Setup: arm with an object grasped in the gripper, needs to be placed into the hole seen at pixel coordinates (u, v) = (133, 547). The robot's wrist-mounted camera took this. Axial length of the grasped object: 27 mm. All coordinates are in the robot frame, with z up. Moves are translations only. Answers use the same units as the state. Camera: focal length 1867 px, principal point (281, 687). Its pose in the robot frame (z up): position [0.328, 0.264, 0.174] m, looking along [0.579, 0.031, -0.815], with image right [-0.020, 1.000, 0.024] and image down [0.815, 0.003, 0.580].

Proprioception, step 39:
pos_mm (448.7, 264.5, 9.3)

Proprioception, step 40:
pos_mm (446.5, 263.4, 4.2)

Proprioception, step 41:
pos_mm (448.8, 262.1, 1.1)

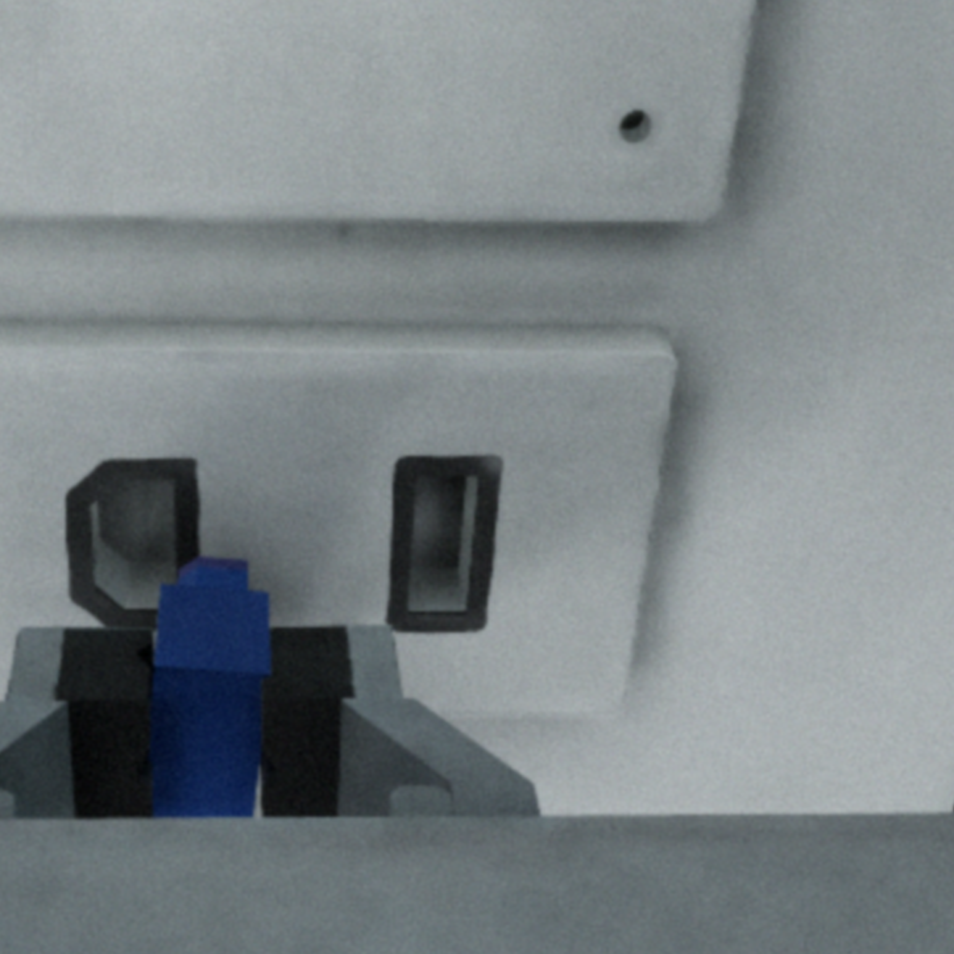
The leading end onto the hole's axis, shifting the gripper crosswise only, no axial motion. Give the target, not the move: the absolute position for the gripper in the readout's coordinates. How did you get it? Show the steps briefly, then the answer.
Now at (448.8, 262.1, 1.1)
Move by (-6.0, -8.9, 0.0)
x: 448.8 - 6.0 = 442.8
y: 262.1 - 8.9 = 253.2
z: 1.1 + 0.0 = 1.1
Answer: (442.8, 253.2, 1.1)

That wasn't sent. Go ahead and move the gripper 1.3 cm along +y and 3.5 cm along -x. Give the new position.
(413.8, 275.1, 1.1)
